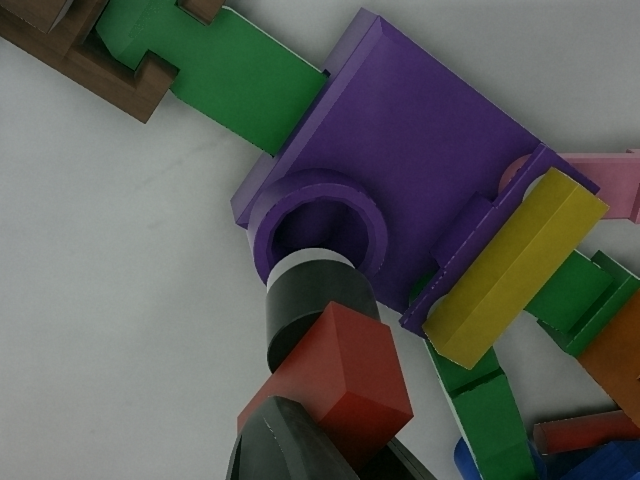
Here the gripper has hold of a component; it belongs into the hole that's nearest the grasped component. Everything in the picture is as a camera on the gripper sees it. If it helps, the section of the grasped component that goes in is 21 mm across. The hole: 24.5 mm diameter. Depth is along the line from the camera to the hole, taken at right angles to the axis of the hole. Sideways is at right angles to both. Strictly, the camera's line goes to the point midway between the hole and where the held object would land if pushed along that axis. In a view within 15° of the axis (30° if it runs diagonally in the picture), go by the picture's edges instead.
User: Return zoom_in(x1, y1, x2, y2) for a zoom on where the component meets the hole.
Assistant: zoom_in(110, 140, 450, 480)
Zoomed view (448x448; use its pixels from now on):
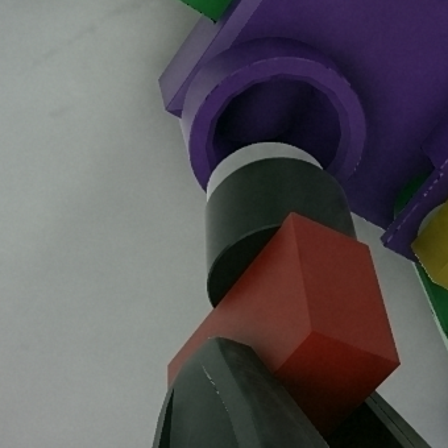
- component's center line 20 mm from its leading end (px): (277, 264)
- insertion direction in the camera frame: [-0.21, -0.43, 0.88]

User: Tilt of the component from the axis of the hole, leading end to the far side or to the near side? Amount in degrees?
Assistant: 6° to the near side

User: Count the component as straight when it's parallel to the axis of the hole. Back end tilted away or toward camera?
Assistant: away
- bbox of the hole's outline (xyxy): [209, 77, 347, 203]
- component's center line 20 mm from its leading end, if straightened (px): (291, 247)
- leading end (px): (266, 185)

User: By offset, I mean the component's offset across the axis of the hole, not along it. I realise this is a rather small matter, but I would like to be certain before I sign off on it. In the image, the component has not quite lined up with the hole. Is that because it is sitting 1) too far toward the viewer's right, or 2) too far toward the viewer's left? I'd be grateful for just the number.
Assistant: 2

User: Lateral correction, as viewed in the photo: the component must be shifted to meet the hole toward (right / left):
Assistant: Right

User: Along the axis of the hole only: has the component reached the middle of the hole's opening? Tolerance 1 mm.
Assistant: no

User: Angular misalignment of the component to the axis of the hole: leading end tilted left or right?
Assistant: right

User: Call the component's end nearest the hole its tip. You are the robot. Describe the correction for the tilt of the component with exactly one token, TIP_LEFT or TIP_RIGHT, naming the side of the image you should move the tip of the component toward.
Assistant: TIP_LEFT
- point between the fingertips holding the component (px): (305, 335)
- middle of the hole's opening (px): (279, 142)
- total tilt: 11°
